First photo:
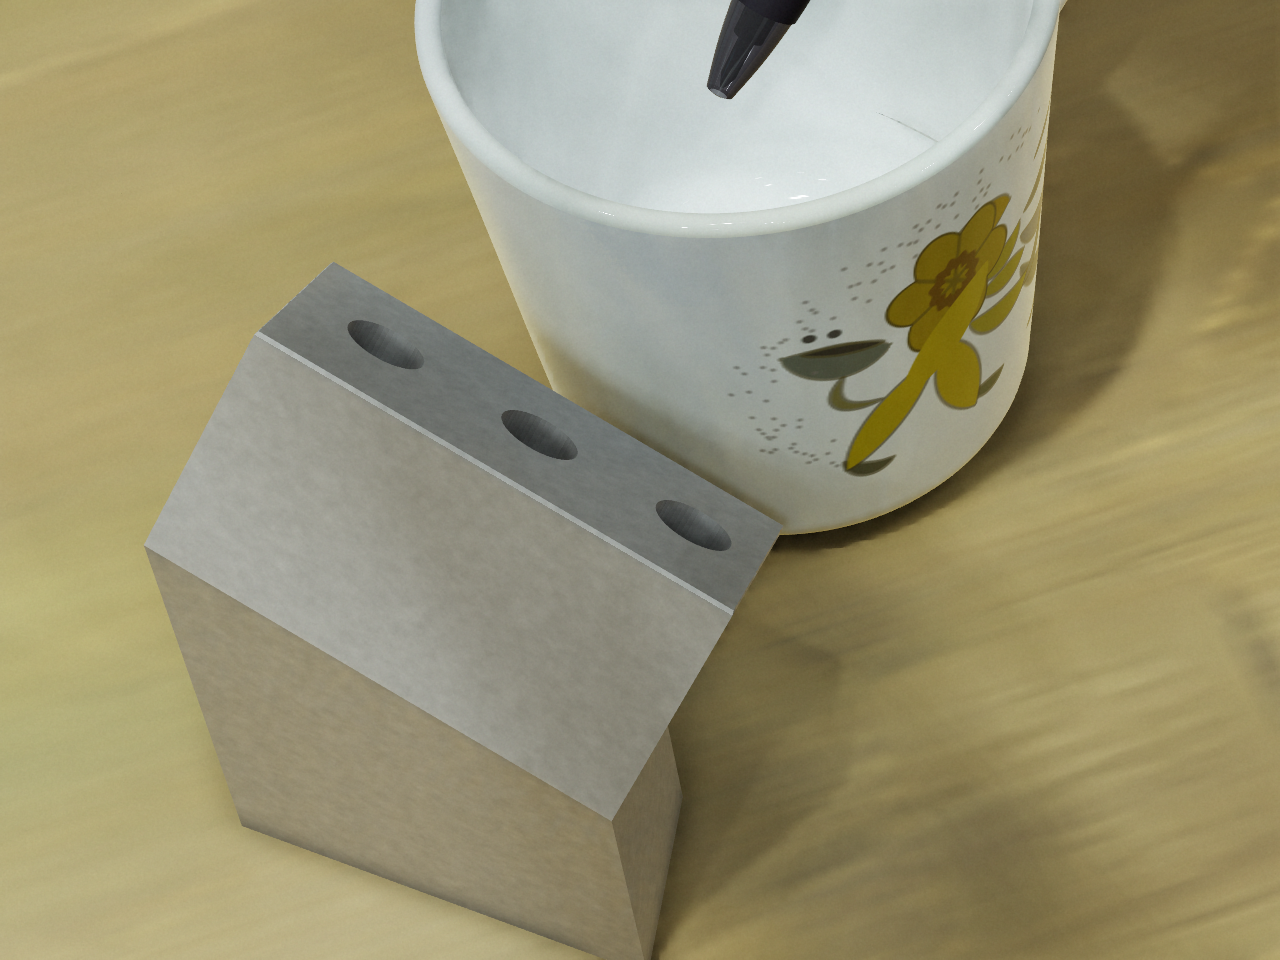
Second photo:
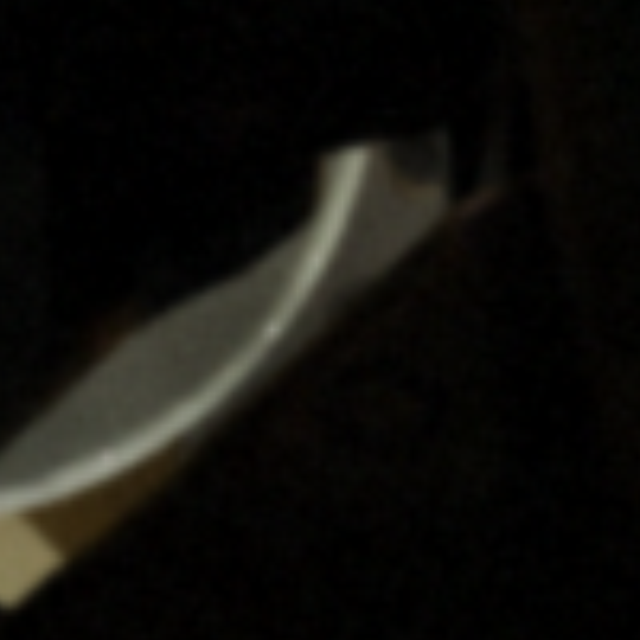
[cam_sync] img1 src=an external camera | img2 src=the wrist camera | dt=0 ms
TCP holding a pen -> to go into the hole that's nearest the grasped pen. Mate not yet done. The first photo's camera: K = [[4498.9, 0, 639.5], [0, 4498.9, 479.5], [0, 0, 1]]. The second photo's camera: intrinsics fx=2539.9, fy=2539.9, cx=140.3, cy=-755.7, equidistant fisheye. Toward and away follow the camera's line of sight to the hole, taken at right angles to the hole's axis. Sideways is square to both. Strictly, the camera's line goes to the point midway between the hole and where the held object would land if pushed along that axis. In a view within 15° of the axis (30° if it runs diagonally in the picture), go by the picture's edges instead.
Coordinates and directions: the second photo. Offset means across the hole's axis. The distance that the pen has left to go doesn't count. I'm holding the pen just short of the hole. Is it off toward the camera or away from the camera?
It's off toward the camera.

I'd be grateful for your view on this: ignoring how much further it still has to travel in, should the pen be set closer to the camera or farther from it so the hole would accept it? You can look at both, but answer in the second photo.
farther

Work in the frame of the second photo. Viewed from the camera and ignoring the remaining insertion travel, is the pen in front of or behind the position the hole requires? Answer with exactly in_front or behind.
in_front

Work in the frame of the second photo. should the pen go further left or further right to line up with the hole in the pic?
further right

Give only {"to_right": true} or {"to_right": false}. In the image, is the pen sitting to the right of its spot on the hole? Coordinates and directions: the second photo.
{"to_right": false}
